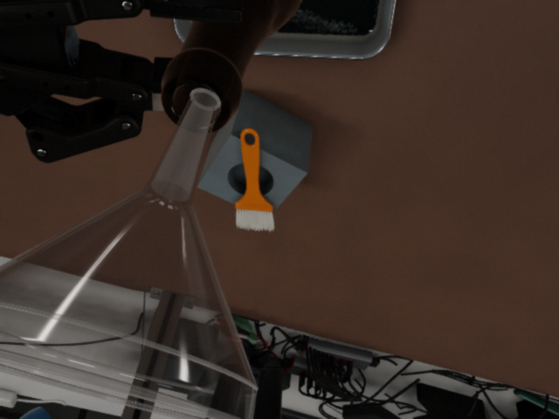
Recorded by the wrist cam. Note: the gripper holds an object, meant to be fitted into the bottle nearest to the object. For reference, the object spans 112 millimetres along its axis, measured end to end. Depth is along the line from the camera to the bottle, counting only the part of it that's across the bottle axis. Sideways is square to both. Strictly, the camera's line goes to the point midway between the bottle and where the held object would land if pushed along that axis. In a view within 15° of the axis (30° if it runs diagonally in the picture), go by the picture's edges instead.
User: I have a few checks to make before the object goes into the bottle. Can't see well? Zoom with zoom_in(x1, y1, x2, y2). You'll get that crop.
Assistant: zoom_in(90, 0, 290, 200)
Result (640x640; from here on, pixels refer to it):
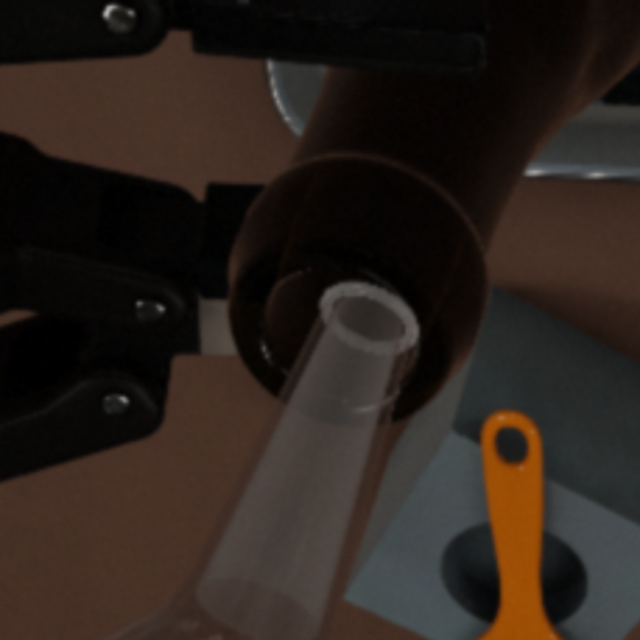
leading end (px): [371, 313]
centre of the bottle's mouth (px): [338, 340]
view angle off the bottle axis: 38.5 deg
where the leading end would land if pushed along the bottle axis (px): [375, 302]
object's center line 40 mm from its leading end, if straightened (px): [288, 532]
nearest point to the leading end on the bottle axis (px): [334, 351]

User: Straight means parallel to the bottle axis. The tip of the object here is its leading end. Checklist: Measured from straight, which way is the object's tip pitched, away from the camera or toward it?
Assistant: The tip is pitched 17.0° toward the camera.

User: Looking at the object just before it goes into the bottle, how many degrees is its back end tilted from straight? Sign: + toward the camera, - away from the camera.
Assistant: -17.0°

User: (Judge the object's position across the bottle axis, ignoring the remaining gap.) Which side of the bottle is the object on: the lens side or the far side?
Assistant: the lens side
